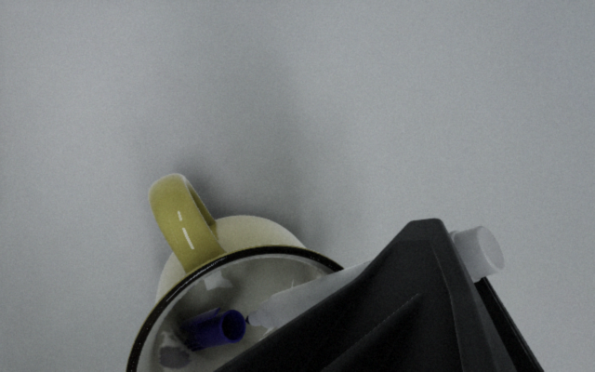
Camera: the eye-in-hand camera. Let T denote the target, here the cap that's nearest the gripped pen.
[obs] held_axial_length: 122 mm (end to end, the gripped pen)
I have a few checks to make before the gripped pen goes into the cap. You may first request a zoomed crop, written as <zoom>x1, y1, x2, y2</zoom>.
<zoom>200, 260, 300, 360</zoom>
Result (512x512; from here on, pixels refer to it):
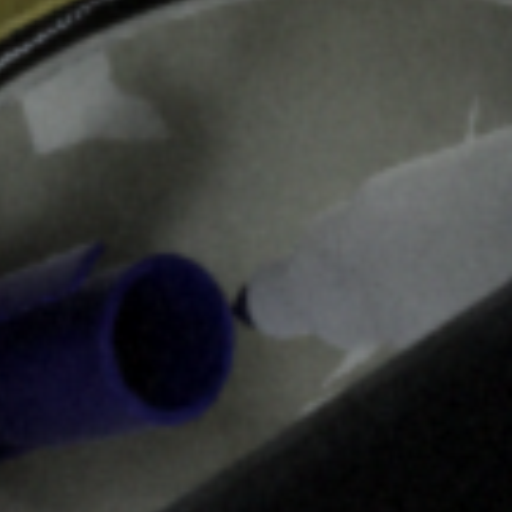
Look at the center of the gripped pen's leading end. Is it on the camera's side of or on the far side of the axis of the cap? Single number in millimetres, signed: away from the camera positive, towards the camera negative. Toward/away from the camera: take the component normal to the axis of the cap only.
+4.3
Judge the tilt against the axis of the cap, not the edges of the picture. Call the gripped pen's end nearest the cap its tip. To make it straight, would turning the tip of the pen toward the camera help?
Yes
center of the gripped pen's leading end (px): [237, 309]
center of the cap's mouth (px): [171, 337]
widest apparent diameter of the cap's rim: 146 px
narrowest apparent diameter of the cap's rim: 113 px
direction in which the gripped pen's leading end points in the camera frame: [-0.63, 0.42, 0.66]
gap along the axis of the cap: 5.5 mm
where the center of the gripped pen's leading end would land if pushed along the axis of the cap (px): [205, 319]
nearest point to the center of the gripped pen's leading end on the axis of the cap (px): [203, 328]
